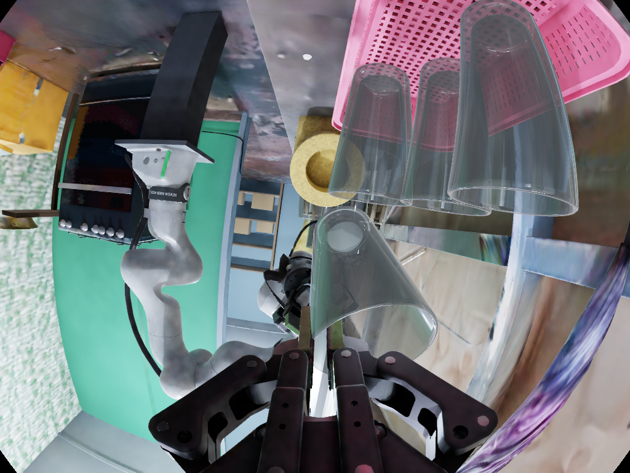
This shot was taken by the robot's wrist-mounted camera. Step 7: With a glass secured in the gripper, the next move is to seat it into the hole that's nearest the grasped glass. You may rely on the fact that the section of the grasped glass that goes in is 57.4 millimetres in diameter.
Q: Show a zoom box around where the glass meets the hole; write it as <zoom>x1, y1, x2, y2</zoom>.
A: <zoom>150, 100, 480, 430</zoom>
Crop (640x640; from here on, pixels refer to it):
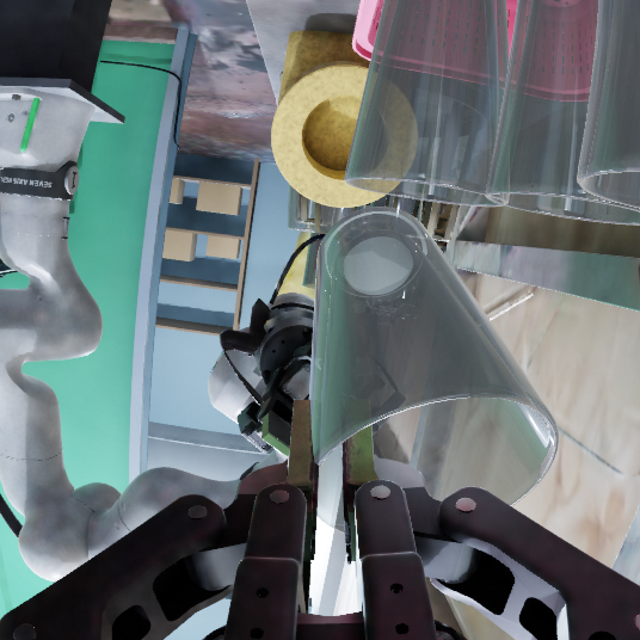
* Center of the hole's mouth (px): (345, 138)
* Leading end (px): (375, 257)
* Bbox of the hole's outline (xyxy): [301, 95, 388, 180]
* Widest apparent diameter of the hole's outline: 88 px
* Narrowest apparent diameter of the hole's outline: 84 px
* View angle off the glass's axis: 33°
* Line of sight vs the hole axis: 13°
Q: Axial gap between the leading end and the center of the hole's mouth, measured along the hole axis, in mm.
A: Unclear when looking along the axis: roughly 115 to 150 mm. A look from the side would help.
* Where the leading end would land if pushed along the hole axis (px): (353, 180)
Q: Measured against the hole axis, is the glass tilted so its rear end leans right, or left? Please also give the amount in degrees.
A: 0°
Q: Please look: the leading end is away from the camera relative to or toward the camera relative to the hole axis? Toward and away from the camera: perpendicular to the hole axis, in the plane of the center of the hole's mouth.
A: Away
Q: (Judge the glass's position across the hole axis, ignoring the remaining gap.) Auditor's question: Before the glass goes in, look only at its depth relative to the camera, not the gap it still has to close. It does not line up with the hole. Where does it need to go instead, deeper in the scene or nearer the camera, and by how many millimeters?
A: Nearer the camera, 30 mm
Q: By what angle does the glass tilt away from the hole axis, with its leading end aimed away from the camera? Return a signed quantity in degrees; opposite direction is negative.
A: -6
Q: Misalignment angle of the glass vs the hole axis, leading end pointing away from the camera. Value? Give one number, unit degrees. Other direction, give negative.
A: -6
